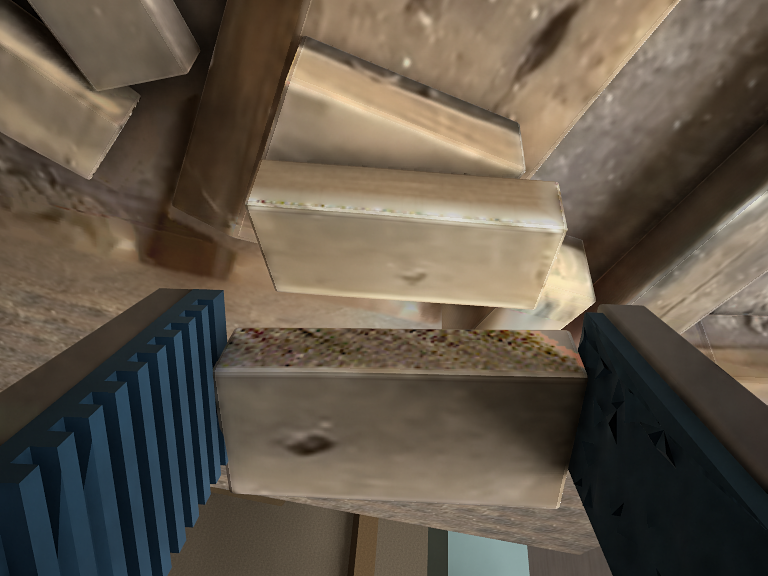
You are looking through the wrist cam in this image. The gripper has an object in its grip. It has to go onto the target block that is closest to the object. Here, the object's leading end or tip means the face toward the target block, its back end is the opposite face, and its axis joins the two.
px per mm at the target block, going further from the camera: 3.8
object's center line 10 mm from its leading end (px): (390, 440)
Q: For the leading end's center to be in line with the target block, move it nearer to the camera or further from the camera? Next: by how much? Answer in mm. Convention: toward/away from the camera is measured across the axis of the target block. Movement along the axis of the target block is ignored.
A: 1 mm further
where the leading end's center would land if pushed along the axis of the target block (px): (403, 260)
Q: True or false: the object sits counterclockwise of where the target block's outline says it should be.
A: True.
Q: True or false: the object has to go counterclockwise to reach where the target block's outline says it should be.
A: False.
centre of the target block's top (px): (402, 262)
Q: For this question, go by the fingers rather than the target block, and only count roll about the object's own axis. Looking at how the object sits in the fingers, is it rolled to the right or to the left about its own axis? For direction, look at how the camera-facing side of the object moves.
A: left
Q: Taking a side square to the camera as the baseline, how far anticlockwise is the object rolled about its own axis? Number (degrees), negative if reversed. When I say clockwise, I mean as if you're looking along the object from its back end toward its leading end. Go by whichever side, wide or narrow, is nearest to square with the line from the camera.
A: +4
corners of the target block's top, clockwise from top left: (244, 204), (571, 223), (538, 312), (265, 294)
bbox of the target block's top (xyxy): [244, 204, 571, 312]
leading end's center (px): (394, 390)
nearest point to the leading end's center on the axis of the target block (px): (393, 392)
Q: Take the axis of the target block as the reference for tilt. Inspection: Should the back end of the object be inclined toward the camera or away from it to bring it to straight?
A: The back end should be inclined 19° away from the camera.
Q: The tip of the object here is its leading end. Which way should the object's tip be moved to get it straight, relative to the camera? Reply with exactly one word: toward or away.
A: toward
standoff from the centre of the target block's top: 26 mm
